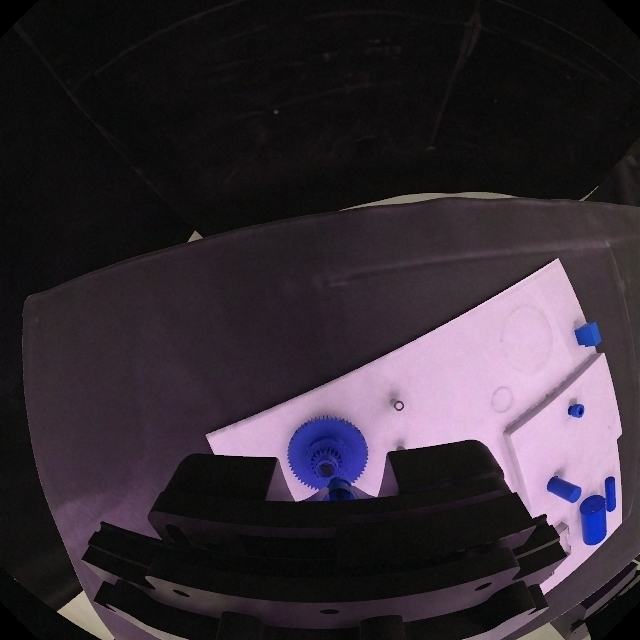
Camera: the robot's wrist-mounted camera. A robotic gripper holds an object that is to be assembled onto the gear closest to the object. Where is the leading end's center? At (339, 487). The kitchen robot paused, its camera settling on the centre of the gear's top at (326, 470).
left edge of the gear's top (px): (314, 469)
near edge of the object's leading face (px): (339, 476)
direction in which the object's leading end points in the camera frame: [0.06, 0.10, 0.99]
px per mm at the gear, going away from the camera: 1.4
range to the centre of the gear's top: 20.1 cm
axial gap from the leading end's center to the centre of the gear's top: 26.0 mm
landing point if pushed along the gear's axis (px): (338, 472)
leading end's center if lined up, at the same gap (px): (325, 484)

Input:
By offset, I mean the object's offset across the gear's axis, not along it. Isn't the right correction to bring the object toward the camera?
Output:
Yes

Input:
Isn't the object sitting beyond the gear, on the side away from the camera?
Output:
Yes

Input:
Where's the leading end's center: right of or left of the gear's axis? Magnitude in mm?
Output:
8.2 mm right

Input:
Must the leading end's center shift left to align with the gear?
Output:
yes

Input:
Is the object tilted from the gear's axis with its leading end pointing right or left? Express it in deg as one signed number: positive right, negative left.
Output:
1

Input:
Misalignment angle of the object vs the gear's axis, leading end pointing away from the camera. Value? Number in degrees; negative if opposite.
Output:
-3
